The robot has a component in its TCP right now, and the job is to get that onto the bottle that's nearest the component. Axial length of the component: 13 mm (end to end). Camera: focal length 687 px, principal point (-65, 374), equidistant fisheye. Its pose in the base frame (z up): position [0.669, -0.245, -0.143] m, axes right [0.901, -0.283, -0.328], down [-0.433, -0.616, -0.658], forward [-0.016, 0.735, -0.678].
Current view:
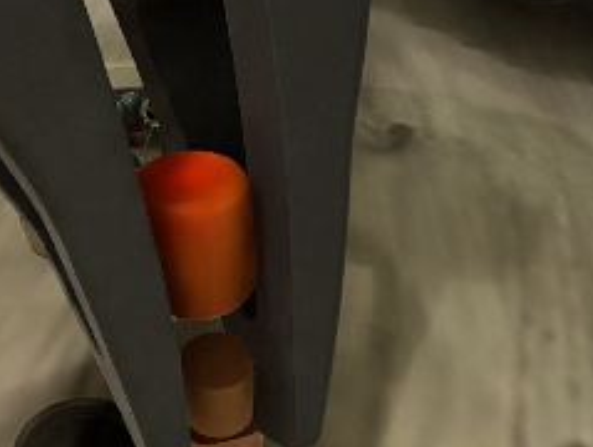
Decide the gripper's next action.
Swing the component's back end 2° toward the viewer, pivoting on its lower end. Shift the component 1.5 mm to the right and 0.7 mm away from the viewer. Then push it straight on.
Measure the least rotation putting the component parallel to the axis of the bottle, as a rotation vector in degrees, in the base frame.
[2, -2, 0]
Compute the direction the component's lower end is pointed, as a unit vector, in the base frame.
[-0.03, -0.03, -1.00]
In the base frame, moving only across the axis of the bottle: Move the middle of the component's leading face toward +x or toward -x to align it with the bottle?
+x
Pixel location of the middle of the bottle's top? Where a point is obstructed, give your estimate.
(216, 359)
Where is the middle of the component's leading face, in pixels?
(198, 285)
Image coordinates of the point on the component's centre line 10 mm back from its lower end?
(190, 205)
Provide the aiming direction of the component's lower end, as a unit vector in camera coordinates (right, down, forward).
[0.31, 0.69, 0.65]
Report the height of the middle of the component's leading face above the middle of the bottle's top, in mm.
12.4 mm
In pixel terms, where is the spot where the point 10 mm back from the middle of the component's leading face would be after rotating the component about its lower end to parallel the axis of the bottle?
(189, 208)
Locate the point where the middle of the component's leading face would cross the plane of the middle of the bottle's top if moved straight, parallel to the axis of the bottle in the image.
(204, 364)
